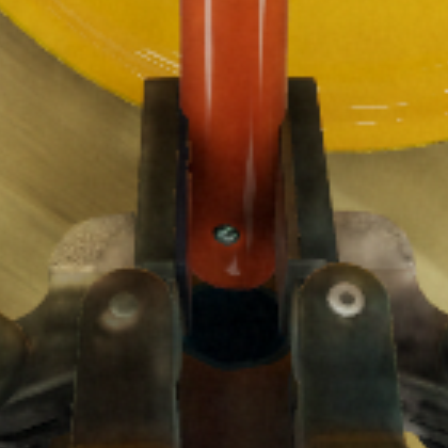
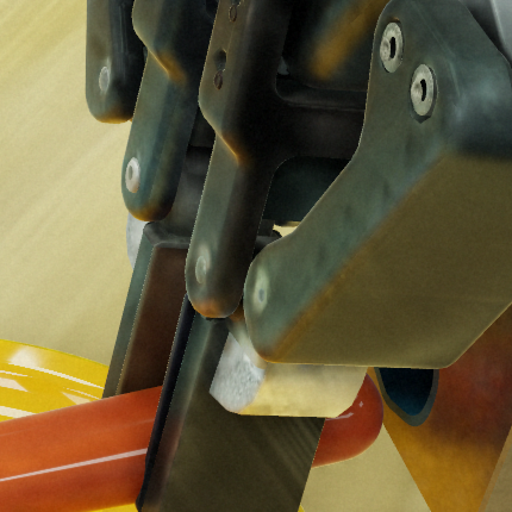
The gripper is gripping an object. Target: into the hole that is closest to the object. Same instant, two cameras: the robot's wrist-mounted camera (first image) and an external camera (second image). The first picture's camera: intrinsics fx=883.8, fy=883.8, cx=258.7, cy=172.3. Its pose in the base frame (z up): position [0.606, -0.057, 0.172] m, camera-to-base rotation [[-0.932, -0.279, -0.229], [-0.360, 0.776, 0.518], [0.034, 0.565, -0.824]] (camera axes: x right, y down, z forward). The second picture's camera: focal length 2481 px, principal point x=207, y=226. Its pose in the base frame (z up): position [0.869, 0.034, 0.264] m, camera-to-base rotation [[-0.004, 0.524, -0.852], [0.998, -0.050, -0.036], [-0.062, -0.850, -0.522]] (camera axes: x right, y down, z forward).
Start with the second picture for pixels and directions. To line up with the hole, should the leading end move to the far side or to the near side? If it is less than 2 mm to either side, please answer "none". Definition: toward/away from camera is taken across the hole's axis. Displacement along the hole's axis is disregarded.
Near side
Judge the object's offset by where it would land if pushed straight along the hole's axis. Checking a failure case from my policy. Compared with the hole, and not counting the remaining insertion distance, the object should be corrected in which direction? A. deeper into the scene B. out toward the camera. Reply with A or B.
B
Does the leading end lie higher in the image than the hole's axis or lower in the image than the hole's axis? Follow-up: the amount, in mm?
Lower, 6.5 mm
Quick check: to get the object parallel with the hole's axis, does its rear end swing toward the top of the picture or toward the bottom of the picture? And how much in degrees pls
Up, 8°
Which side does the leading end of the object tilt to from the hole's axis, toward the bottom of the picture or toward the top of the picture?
Up
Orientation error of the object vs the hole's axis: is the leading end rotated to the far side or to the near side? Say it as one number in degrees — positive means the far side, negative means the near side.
-6
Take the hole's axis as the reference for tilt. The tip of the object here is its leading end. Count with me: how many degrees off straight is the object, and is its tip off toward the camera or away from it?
6 degrees, toward the camera.
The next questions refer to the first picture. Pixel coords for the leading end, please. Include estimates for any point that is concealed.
x=232, y=279
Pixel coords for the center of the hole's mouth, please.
x=233, y=322
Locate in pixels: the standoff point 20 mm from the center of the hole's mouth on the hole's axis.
x=232, y=256
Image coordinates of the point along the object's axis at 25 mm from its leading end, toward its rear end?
x=232, y=173
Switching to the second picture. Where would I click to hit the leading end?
x=376, y=397
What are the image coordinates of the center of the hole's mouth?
x=402, y=352
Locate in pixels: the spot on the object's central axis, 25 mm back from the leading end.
x=219, y=430
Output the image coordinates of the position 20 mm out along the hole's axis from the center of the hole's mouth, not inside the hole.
x=279, y=358
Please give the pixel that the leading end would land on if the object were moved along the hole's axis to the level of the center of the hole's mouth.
x=392, y=396
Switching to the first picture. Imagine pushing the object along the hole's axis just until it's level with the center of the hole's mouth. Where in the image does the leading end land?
x=232, y=287
